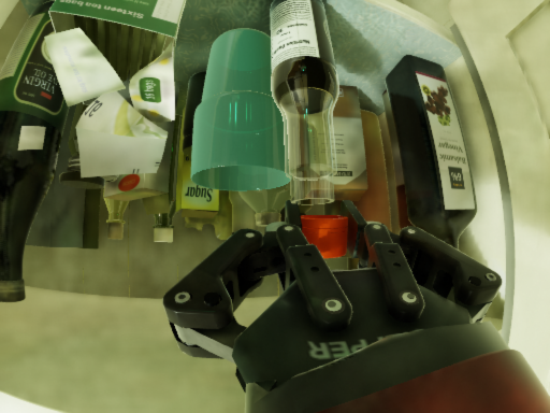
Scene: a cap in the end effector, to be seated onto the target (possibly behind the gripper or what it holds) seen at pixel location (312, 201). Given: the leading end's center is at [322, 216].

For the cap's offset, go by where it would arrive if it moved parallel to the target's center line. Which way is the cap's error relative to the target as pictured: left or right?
Right
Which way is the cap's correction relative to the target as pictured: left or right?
Left
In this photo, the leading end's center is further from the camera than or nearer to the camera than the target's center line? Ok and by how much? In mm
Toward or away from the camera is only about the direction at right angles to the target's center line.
Can't tell exactly from this view: probably between 6 mm nearer and 11 mm further. A closer look or another angle would help.
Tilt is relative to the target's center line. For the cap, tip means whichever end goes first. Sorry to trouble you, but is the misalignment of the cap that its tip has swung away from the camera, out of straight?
No
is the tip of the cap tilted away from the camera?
no
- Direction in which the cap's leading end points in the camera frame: [0.00, -1.00, -0.04]
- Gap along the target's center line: 9 mm
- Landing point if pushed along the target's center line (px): [321, 202]
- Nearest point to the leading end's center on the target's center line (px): [313, 216]
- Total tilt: 10°
